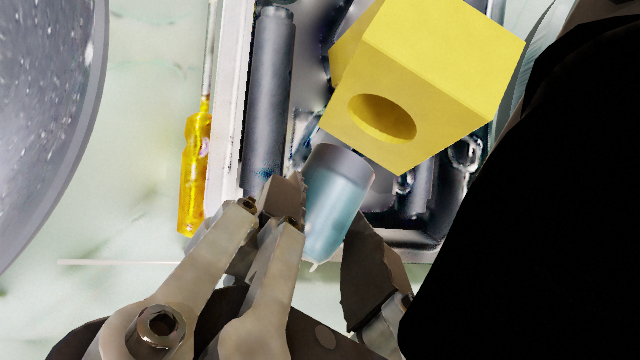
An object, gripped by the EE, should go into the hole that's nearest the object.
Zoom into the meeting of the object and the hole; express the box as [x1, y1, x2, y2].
[220, 10, 480, 270]
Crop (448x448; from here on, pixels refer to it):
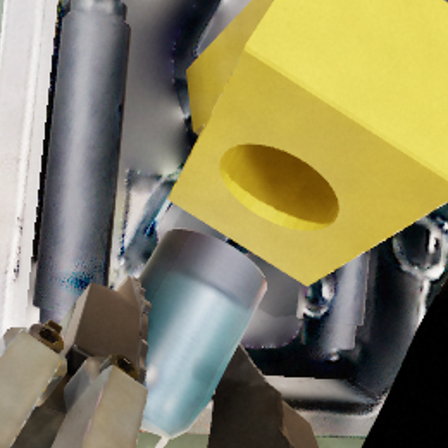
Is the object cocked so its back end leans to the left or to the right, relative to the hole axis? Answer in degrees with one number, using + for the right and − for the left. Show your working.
Leading end at [214, 262]
30 mm back along its center line: [159, 362]
If it were straight, that would be at [157, 361]
The difference has a component of 1.9 px to the right
At about 4.12 px/mm, that's 1.9 / 4.12 = 0.5 mm
Its back end leans asin(0.5 / 30) = 1° that way, so its leading end points to the left
So: 1
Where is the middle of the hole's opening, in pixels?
[277, 190]
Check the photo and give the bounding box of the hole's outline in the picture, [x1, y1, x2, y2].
[219, 144, 338, 230]
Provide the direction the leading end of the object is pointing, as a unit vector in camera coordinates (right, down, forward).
[0.47, -0.83, 0.29]
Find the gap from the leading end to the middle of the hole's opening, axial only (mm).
27.4
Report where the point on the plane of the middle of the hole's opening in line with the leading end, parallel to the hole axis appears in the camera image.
[261, 181]
